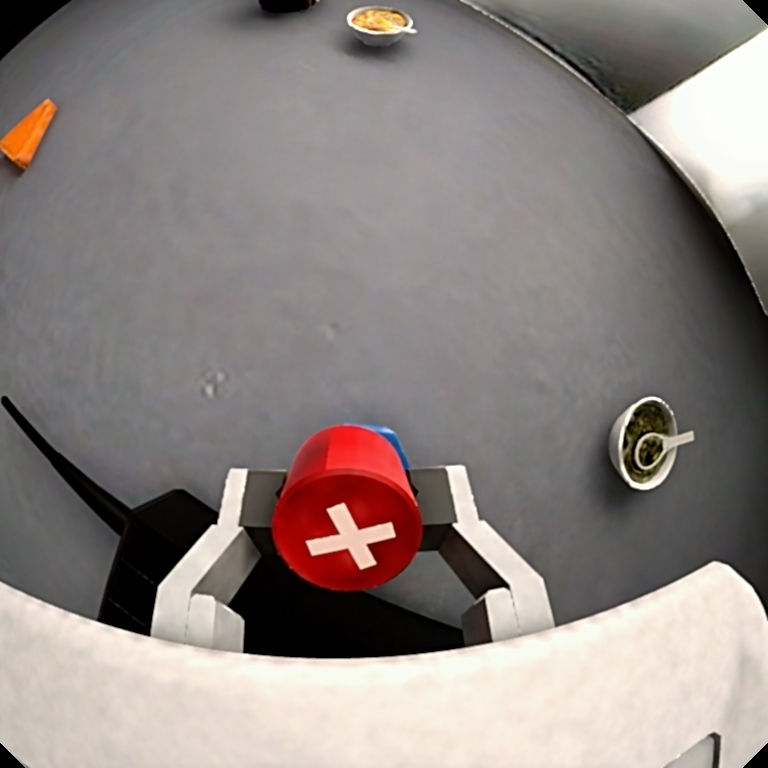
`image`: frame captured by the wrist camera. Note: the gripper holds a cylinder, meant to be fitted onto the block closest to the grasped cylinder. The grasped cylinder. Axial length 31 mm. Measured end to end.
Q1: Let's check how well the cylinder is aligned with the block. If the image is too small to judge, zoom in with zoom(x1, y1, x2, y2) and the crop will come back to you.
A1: zoom(230, 370, 450, 590)
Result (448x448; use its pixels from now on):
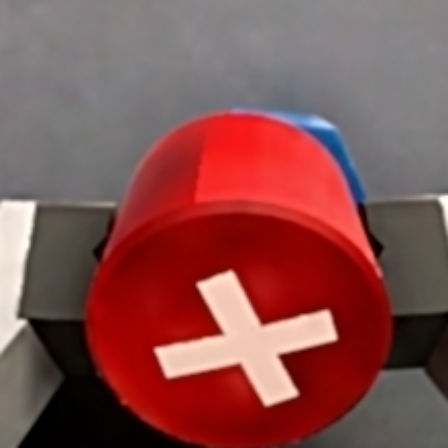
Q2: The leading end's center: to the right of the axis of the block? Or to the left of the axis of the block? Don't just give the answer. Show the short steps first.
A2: Leading end at (239, 218), block at (273, 215)
Gap along the axis ≈ 11.4 mm
Pushed straight on, it lands at (239, 203)
Its miss has a component of 33.3 px to the left
Scale that way ≈ 6.57 px/mm
Offset = 33.3 / 6.57 = 5.1 mm
Answer: Left
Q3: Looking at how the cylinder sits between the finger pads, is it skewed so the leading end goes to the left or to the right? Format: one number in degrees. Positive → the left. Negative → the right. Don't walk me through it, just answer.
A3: 0
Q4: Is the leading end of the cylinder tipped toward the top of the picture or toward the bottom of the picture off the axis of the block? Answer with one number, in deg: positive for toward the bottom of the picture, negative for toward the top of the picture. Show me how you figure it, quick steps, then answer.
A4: Leading end at (239, 218)
30 mm back along its center line: (238, 338)
If it were straight, that would be at (236, 279)
The difference has a component of 62.2 px toward the bottom of the picture
At about 9.44 px/mm, that's 62.2 / 9.44 = 6.6 mm
Its back end leans asin(6.6 / 30) = 13° that way, so its leading end points toward the top of the picture
Answer: -13
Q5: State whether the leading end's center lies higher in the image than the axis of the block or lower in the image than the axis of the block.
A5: Higher
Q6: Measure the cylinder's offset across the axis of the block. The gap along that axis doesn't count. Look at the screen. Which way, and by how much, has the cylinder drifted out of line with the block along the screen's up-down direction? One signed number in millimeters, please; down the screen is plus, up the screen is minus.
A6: -1.9 mm
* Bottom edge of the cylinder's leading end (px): (240, 313)
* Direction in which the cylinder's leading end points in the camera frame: [-0.09, -0.16, 0.98]
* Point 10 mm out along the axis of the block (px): (275, 229)
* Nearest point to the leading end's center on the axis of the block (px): (276, 231)
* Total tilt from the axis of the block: 13°
